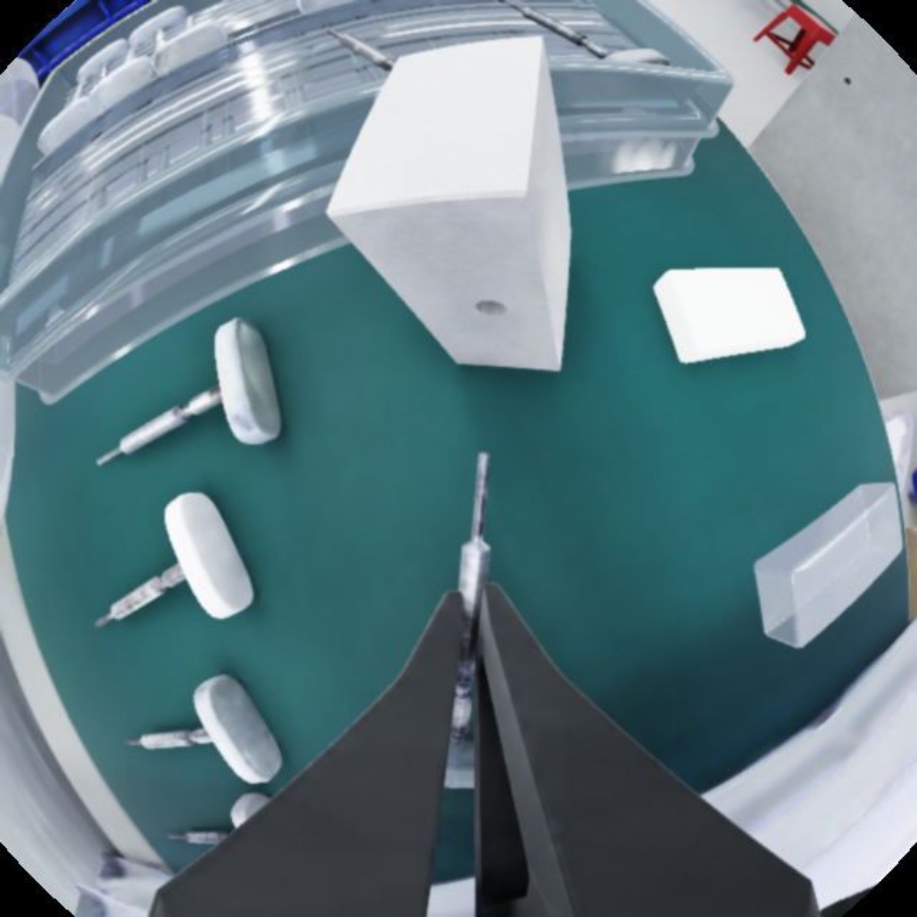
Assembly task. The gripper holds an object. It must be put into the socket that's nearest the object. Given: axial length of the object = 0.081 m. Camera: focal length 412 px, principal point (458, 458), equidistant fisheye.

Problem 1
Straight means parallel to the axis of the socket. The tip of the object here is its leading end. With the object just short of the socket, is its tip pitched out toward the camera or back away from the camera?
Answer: Out toward the camera

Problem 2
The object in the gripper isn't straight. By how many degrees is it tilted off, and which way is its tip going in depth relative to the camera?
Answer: 10.7°, tip toward the camera

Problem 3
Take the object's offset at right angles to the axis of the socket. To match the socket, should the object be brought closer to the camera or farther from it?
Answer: Closer

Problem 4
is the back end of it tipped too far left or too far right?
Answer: right

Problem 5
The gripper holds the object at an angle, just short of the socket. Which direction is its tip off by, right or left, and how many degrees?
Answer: Left, 4.0 degrees

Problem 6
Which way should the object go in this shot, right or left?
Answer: It should go left.

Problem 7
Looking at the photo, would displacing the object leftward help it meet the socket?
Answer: Yes

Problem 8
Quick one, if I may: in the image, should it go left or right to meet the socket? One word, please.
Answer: left
